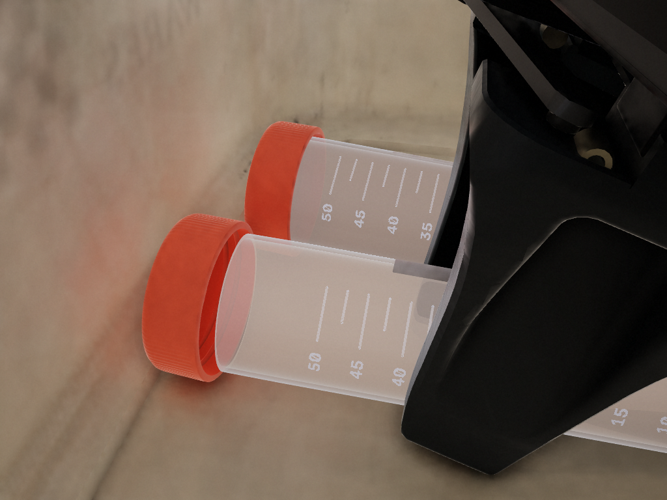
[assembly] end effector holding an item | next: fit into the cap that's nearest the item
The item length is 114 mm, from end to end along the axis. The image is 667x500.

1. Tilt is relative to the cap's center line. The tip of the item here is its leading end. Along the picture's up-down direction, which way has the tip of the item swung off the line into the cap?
Downward
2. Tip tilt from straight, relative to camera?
3° toward the camera.
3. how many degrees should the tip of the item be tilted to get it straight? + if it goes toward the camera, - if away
-3°
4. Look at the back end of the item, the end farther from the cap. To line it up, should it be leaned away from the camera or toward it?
Toward it
